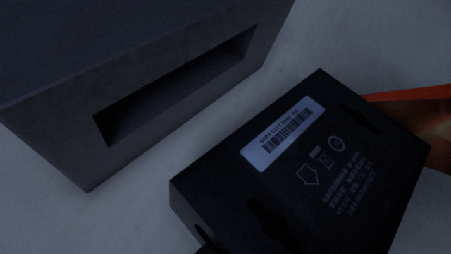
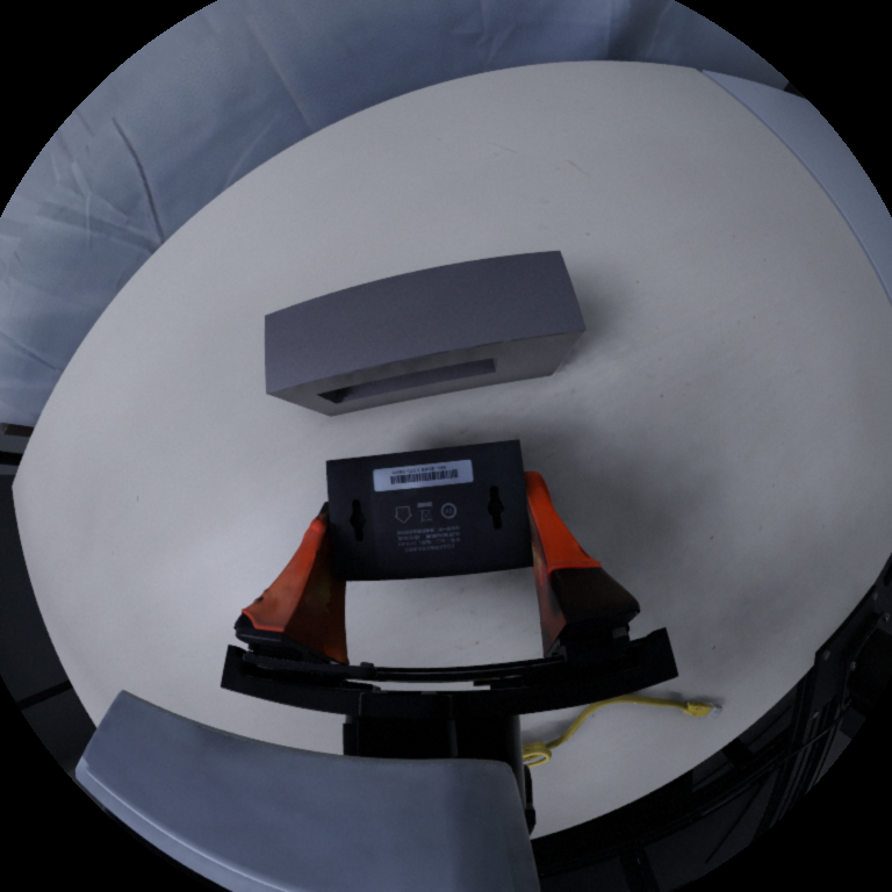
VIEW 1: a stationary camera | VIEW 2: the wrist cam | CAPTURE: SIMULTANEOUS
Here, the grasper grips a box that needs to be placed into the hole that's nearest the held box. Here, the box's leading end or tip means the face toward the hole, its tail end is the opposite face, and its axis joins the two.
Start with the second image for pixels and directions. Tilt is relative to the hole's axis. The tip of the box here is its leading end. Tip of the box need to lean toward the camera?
Yes
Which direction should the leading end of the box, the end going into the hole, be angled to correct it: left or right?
left
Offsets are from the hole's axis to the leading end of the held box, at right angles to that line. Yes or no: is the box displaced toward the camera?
Yes
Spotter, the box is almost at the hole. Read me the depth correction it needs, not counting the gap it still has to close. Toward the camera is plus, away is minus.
-2.7 mm
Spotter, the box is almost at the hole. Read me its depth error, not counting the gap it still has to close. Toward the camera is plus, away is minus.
+2.7 mm
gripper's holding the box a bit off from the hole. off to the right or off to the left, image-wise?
to the right
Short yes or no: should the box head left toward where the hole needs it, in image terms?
Yes
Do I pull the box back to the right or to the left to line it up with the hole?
left
